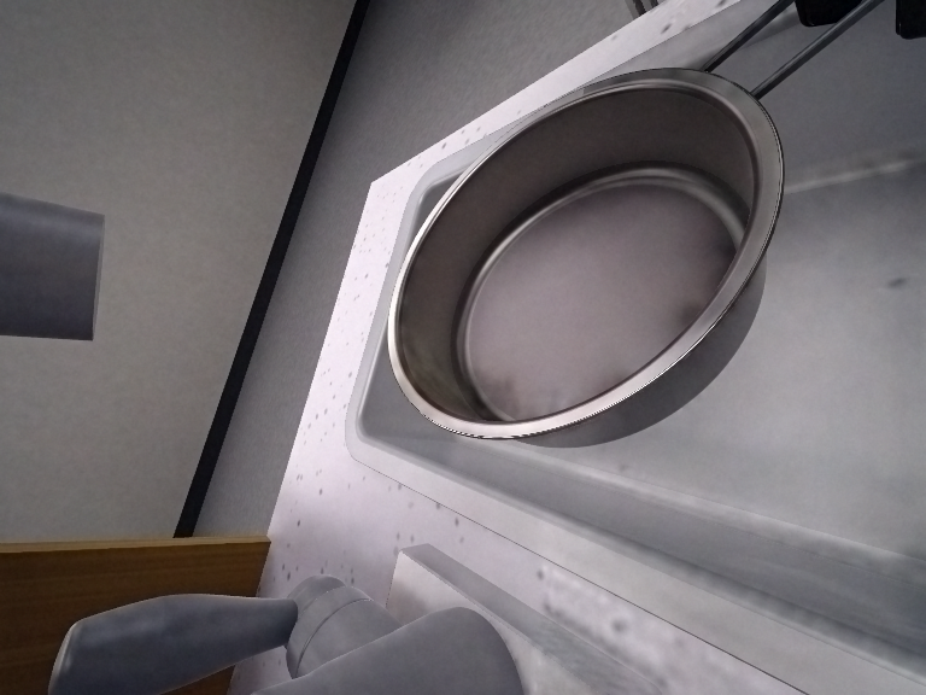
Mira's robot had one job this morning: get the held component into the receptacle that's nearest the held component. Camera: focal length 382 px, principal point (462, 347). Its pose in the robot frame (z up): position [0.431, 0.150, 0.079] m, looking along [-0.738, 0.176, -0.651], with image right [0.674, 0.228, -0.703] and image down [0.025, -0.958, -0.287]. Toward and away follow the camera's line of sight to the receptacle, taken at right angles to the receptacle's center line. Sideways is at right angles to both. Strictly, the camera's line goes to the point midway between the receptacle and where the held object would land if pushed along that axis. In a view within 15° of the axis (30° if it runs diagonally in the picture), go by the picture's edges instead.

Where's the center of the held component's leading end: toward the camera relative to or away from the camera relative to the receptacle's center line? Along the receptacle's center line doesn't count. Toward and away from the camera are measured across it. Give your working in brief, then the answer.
Leading end at (575, 299), receptacle at (553, 284)
Gap along the axis ≈ 19.0 mm
Pushed straight in, it lands at (605, 320)
Its miss has a component of 63.3 px toward the camera
Scale that way ≈ 2.26 px/mm
Offset = 63.3 / 2.26 = 28.0 mm
Final answer: toward

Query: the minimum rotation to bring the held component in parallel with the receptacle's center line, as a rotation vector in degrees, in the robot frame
[8, -3, 0]

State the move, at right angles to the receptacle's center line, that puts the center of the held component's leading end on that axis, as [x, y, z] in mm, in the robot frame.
[-23.5, 15.2, 0.0]

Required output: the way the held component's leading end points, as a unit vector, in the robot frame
[-0.05, -0.13, -0.99]

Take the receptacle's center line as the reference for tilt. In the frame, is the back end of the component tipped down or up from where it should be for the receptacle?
up
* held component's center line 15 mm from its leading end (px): (551, 271)
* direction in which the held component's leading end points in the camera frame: [0.63, 0.41, 0.66]
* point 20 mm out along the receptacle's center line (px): (521, 261)
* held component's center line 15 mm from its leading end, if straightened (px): (547, 278)
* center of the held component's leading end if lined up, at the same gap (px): (523, 262)
